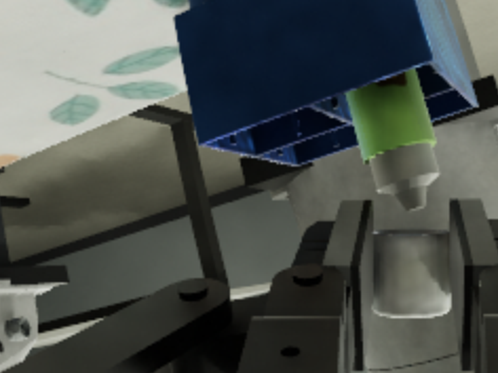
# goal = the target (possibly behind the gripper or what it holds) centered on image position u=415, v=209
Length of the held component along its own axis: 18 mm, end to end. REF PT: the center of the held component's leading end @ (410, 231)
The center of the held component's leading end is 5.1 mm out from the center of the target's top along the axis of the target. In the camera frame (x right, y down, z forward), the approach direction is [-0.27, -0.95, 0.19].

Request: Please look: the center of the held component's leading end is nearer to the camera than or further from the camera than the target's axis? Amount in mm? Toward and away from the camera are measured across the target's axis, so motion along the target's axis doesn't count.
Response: Can't tell exactly from this view: probably between 22.0 mm nearer and 2.0 mm further. A closer look or another angle would help.
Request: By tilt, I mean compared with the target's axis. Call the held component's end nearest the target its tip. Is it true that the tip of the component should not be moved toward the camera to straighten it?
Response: Yes
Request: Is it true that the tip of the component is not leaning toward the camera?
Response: No
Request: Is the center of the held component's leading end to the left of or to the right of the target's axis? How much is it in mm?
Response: Left, 2.5 mm
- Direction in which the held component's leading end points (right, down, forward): [-0.01, -1.00, 0.05]
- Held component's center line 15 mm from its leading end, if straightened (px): (428, 295)
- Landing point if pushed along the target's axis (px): (404, 210)
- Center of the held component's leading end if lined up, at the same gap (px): (421, 229)
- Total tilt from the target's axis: 17°
